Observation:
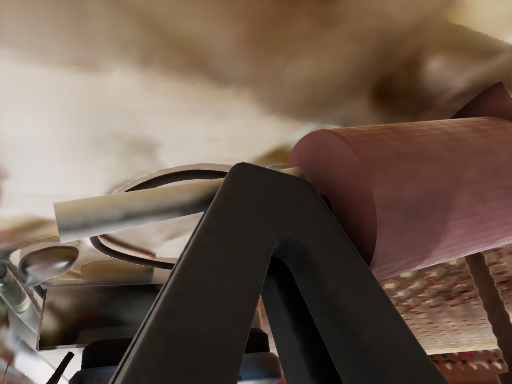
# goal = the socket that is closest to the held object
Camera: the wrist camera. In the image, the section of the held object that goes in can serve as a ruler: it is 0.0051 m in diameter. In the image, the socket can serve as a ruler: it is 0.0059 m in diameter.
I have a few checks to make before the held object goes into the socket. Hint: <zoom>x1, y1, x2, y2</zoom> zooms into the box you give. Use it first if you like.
<zoom>100, 20, 390, 310</zoom>
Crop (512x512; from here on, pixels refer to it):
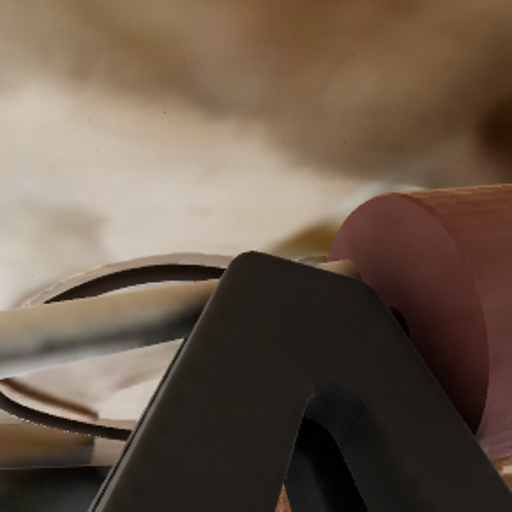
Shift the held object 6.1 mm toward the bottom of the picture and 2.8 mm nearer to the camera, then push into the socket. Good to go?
No. Tilt the held object's tail end 2.4 degrees toward the top of the picture, pivoting on its leading end. Then make that move, and guide it straight in.
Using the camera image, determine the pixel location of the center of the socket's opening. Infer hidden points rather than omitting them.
(392, 335)
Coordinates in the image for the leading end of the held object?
(350, 280)
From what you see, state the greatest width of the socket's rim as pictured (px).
60
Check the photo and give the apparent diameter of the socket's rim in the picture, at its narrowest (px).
34
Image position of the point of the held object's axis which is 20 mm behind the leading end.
(162, 314)
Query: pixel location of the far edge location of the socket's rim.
(375, 337)
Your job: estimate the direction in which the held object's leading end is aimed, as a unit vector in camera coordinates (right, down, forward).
[0.89, -0.17, 0.43]
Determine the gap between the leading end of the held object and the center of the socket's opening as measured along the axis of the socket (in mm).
2.1
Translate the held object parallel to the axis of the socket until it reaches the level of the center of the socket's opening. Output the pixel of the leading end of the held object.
(367, 277)
